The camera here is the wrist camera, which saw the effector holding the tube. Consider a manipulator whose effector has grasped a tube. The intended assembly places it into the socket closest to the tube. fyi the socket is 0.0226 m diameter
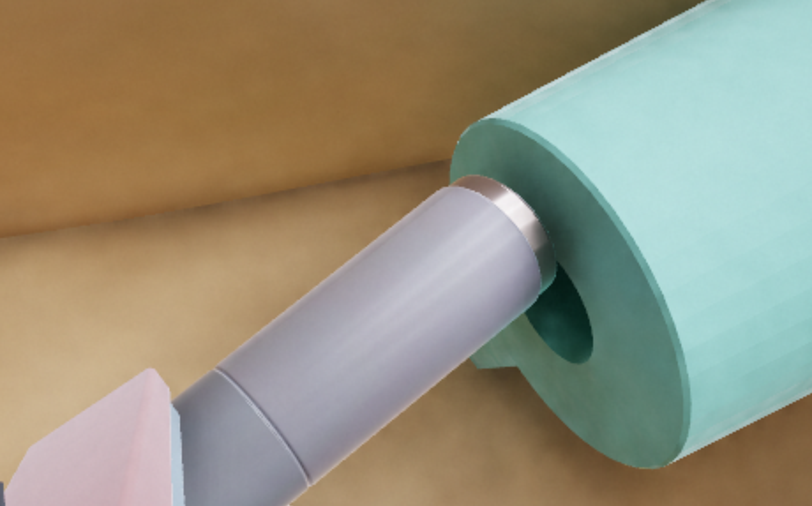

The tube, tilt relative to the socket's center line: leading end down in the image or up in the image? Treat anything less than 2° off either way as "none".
Up
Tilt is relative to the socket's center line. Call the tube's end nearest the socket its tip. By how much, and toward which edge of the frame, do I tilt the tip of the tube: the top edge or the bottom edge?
11° toward the bottom edge
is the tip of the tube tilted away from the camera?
yes
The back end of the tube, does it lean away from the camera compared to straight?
No
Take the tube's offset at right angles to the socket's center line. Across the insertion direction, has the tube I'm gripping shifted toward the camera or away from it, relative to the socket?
It has shifted toward the camera.
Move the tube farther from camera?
Yes
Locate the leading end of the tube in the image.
(501, 233)
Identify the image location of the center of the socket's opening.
(547, 301)
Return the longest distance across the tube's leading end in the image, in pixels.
141
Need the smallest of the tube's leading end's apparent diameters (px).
75
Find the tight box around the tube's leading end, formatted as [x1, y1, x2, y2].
[450, 173, 558, 290]
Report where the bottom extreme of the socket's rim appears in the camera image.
(580, 364)
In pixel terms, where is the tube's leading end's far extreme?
(473, 254)
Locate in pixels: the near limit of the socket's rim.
(577, 290)
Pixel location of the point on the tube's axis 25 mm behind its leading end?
(374, 335)
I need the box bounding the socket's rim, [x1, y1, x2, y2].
[507, 237, 592, 363]
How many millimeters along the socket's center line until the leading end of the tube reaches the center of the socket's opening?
5 mm
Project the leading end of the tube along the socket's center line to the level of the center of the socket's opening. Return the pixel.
(530, 218)
